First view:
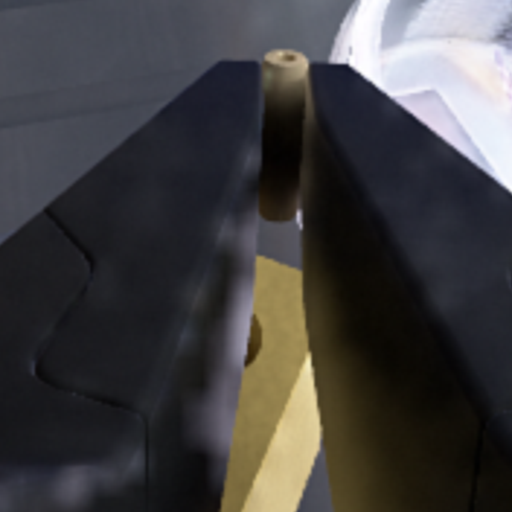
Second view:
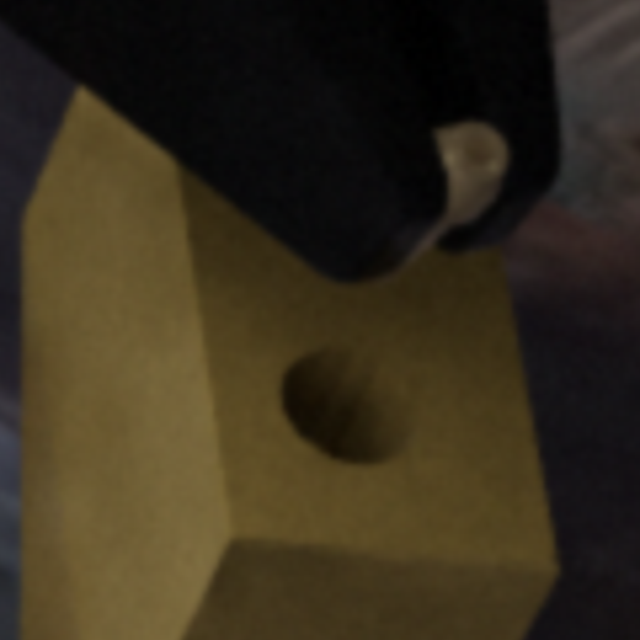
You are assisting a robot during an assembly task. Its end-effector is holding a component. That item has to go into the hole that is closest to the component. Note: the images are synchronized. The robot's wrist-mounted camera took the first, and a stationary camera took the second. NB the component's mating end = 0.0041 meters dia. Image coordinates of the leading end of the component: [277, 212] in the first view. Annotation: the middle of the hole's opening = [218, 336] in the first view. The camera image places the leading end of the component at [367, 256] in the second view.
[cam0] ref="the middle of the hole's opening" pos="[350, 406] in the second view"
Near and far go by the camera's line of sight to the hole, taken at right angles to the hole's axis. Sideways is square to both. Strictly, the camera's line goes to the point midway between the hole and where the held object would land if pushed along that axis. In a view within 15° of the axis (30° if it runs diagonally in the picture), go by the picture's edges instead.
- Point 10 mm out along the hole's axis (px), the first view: [221, 267]
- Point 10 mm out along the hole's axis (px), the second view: [398, 308]
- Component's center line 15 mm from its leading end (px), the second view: [475, 154]
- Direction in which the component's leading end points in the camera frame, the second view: [-0.40, 0.37, 0.84]
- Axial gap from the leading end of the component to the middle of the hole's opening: 17.2 mm
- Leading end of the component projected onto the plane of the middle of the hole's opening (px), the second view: [284, 428]
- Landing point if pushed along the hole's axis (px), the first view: [267, 335]
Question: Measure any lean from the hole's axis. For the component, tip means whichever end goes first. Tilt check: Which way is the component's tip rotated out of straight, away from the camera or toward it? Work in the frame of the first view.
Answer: The tip is rotated 15.5° toward the camera.
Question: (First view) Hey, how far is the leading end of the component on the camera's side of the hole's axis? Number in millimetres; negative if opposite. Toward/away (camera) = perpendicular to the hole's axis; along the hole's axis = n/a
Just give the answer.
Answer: -0.4
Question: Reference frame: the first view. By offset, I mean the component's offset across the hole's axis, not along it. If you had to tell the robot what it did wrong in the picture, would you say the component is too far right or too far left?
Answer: I'd say it's too far right.
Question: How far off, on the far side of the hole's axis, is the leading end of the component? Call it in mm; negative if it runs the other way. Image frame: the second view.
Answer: -4.1
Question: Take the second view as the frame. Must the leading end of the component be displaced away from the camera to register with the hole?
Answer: Yes
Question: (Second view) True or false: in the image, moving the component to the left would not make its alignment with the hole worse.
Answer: False
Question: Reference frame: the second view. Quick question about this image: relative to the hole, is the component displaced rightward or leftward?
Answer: It's displaced leftward.
